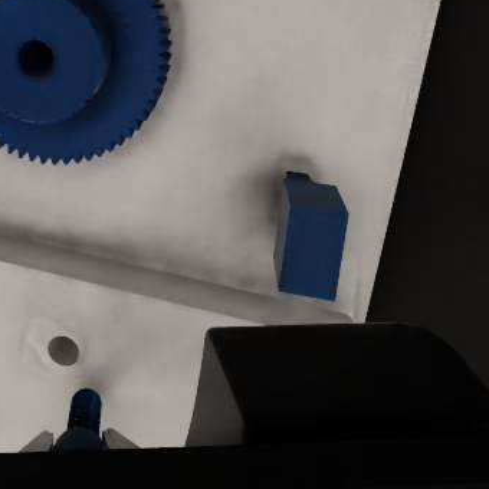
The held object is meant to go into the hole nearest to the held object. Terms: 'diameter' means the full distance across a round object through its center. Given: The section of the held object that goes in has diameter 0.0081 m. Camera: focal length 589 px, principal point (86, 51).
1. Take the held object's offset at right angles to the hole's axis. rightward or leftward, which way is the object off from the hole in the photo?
rightward

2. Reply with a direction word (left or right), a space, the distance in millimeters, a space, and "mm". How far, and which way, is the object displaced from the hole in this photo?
right 10 mm

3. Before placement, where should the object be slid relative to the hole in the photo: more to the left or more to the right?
It should be slid more to the left.

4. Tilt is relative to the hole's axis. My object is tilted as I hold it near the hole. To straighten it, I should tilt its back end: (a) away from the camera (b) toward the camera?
a

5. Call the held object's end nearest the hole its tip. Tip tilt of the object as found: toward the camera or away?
As found, the tip is tilted 12° away from the camera.

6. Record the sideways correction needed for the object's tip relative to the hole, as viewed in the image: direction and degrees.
Right, 5°

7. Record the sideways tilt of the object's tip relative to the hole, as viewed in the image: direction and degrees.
Left, 5°

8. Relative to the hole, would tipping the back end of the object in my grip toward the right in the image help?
No

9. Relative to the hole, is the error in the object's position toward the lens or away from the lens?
Away from the lens

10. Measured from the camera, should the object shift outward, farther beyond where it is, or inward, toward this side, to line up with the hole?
Inward
